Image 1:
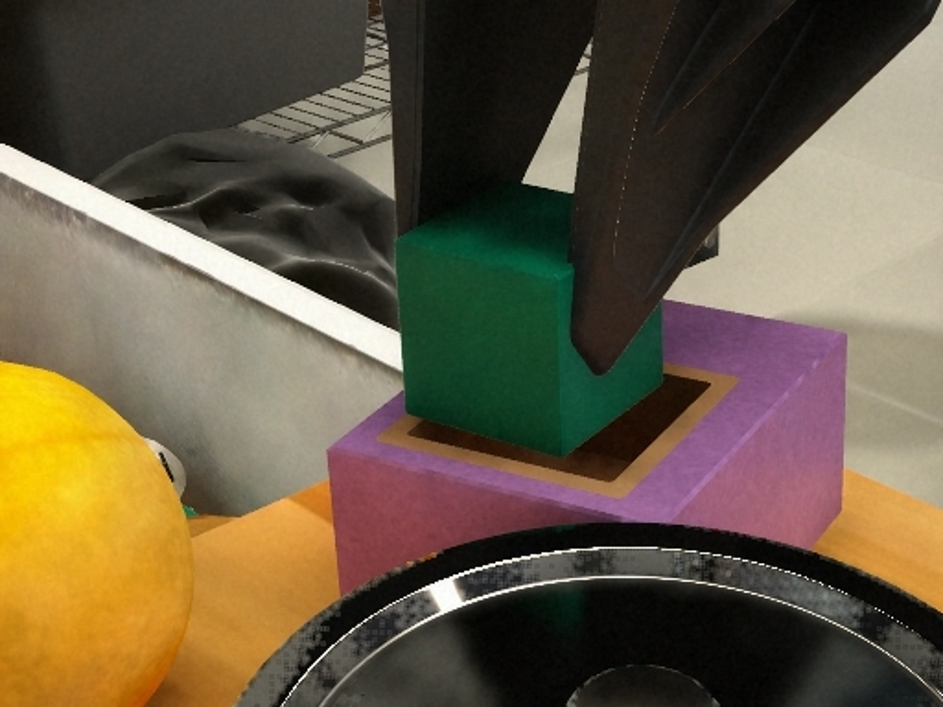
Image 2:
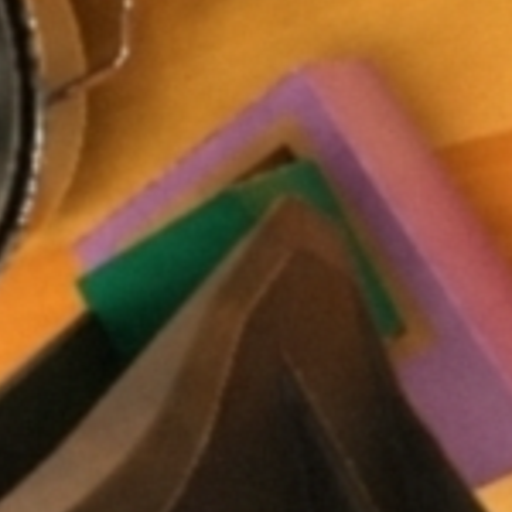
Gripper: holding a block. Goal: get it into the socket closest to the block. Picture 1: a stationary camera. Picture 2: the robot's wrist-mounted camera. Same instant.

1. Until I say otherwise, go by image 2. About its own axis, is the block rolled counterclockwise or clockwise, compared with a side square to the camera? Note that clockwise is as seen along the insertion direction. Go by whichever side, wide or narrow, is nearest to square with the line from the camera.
Clockwise
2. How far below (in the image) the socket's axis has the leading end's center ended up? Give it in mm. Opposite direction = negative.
-3
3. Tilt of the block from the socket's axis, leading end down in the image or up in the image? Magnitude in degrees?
0°
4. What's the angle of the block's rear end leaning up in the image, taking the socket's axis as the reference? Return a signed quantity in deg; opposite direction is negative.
0
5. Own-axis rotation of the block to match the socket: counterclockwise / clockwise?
Counterclockwise
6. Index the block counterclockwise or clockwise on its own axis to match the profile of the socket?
Counterclockwise
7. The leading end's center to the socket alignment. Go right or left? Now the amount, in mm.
Left, 4 mm
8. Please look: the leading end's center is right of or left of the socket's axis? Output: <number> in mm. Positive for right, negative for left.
+4
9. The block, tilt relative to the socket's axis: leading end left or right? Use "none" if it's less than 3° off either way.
none
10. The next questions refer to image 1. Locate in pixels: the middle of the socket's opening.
(561, 408)
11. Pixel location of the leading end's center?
(535, 399)
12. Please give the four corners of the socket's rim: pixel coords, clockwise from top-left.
(404, 434), (517, 343), (713, 383), (611, 483)
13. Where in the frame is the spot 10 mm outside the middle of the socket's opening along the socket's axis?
(559, 349)
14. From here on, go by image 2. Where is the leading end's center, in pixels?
(284, 277)
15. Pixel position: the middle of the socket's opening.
(265, 290)
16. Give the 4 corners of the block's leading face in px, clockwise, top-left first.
(174, 236), (313, 154), (405, 322), (258, 389)
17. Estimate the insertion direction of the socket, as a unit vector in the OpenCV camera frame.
[0.41, -0.21, 0.89]
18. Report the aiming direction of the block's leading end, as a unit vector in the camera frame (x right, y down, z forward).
[0.41, -0.22, 0.89]
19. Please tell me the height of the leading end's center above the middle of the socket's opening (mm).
0 mm
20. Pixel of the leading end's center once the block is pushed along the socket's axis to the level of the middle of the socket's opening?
(286, 276)
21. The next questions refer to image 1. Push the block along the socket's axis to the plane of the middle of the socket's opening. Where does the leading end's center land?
(535, 402)
